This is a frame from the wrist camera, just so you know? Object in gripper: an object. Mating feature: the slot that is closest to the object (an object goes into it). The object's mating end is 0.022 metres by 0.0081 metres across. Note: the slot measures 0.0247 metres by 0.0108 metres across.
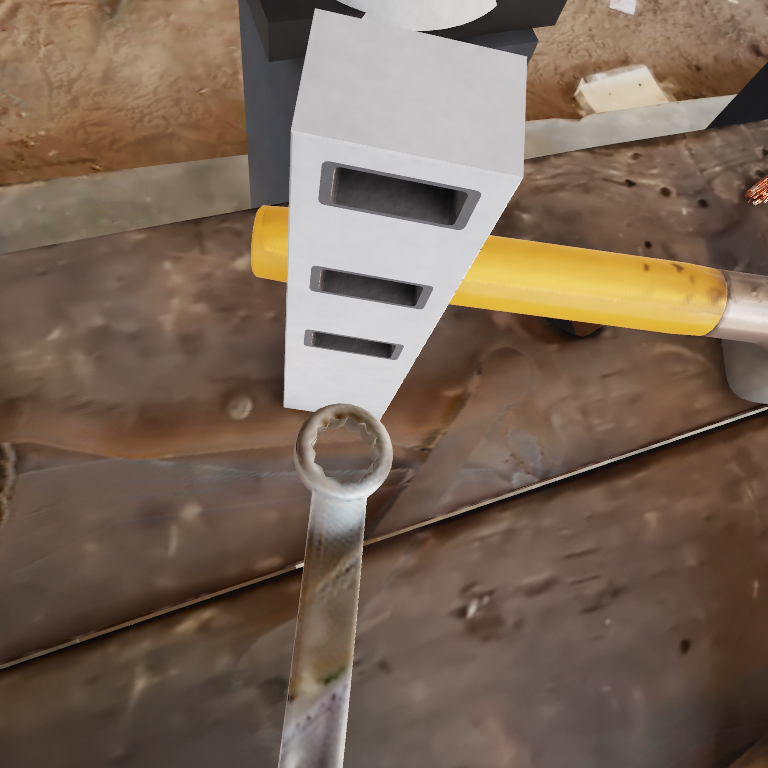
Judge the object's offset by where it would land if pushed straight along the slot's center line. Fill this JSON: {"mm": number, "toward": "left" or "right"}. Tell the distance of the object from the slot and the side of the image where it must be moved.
{"mm": 2, "toward": "right"}
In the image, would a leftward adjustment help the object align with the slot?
No
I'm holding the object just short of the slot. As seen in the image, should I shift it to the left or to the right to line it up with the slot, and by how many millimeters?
To the right, 2 mm
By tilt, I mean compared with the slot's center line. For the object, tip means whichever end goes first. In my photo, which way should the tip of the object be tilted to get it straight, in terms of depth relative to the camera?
Toward the camera
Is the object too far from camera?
Yes
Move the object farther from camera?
No
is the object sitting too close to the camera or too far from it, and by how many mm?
too far from the camera, 6 mm
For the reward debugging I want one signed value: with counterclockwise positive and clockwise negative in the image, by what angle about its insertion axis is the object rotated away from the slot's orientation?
-3°
